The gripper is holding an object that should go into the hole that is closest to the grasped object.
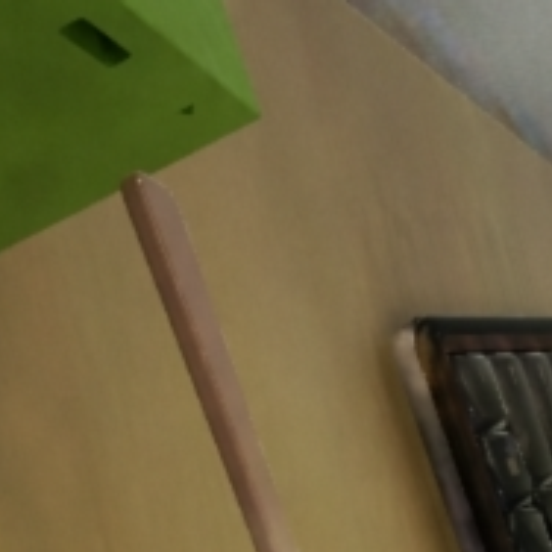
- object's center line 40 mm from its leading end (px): (257, 496)
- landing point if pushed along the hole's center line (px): (99, 58)
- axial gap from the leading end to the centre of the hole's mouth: 14.9 mm
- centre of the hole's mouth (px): (96, 43)
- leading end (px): (144, 181)

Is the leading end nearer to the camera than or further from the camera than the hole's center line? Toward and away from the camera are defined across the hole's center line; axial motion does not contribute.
further

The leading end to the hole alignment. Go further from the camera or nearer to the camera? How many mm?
nearer, 3.3 mm
